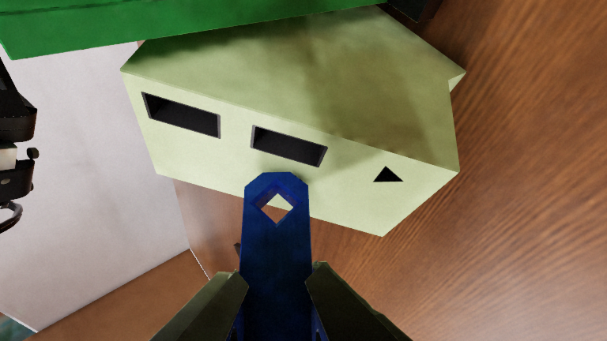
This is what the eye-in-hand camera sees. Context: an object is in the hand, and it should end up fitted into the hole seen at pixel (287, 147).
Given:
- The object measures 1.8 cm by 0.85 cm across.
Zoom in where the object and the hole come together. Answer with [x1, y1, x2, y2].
[140, 51, 430, 341]
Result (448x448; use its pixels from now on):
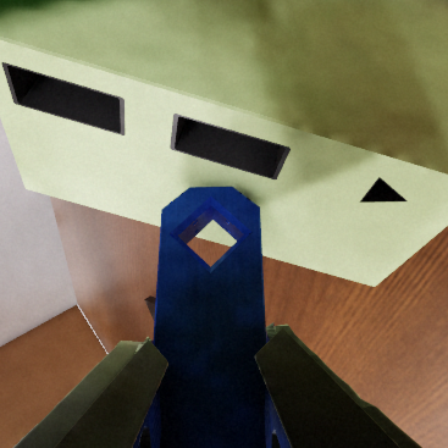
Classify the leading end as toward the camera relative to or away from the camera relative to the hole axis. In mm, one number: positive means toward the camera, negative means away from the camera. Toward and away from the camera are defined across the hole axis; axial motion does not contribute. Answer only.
-13.0
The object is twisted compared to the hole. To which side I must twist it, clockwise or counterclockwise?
Clockwise
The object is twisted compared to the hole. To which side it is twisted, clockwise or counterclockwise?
Counterclockwise
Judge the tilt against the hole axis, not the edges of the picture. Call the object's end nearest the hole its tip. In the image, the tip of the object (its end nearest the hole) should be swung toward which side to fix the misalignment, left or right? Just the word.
right
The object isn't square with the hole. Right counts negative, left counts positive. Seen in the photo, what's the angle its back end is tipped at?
-14°
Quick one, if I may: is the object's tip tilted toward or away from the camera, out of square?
Toward
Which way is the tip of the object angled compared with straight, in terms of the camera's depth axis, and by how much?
Toward the camera, 4°
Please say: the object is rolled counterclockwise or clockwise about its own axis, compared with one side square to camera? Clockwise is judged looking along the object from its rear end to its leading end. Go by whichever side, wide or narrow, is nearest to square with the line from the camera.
Counterclockwise
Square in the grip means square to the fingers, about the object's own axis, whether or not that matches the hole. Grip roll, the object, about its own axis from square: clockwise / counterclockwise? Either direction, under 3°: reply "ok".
ok
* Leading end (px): [212, 196]
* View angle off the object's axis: 63°
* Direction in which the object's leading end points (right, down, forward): [-0.04, -0.88, 0.48]
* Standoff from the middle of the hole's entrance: 2.2 mm
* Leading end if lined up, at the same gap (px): [225, 158]
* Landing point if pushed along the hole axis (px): [214, 187]
